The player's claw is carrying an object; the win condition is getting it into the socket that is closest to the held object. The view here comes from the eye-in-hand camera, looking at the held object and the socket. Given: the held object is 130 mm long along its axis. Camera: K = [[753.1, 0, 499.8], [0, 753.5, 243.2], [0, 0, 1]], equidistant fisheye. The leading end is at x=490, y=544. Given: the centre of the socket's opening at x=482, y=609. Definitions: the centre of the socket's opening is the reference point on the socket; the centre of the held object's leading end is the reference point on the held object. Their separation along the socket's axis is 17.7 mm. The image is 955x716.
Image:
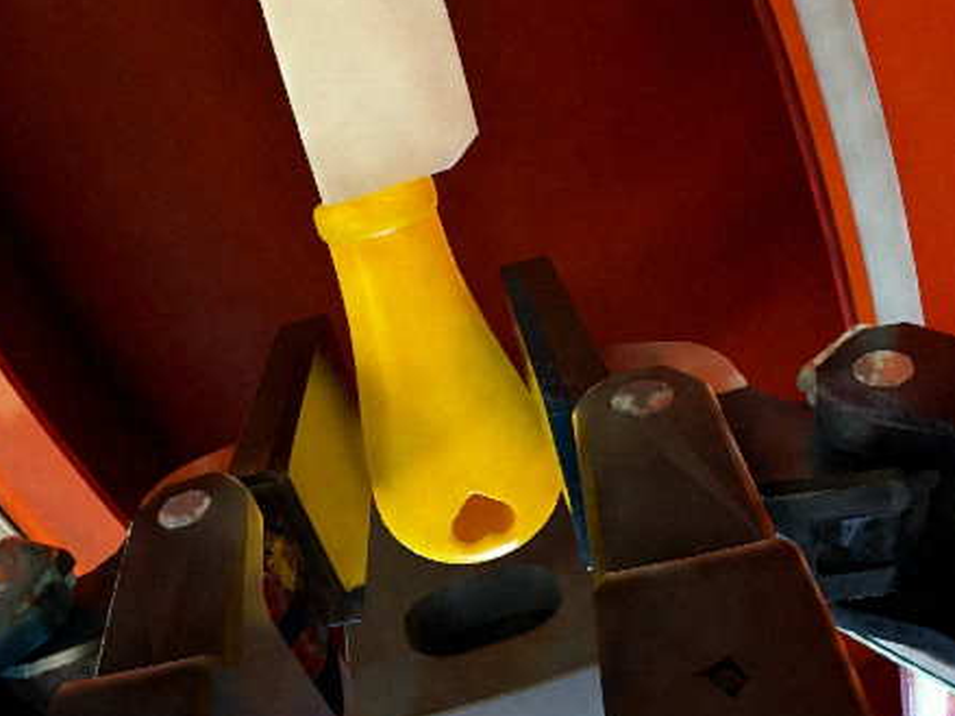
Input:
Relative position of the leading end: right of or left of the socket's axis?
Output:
Right

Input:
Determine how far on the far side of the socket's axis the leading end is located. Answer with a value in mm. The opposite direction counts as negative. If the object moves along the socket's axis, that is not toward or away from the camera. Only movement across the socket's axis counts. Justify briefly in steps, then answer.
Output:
Leading end at x=490, y=544, socket at x=482, y=609
Gap along the axis ≈ 17.7 mm
Pushed straight in, it lands at x=517, y=618
Its miss has a component of 20.5 px toward the camera
Scale that way ≈ 4.23 px/mm
Offset = 20.5 / 4.23 = 4.8 mm
Answer: -4.8

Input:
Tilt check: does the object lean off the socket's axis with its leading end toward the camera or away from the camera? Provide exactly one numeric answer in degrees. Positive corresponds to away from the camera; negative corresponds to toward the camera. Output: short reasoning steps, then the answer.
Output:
Leading end at x=490, y=544
50 mm back along its center line: x=387, y=234
If it were straight, that would be at x=390, y=237
The difference has a component of 4.0 px away from the camera
At about 2.37 px/mm, that's 4.0 / 2.37 = 1.7 mm
Its back end leans asin(1.7 / 50) = 2° that way, so its leading end points toward the camera
Answer: -2

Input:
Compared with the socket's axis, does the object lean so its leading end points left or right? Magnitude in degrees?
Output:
0 degrees

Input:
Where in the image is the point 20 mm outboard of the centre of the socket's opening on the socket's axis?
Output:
x=449, y=525

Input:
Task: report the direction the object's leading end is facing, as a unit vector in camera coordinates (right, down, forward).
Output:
[0.25, 0.92, 0.30]
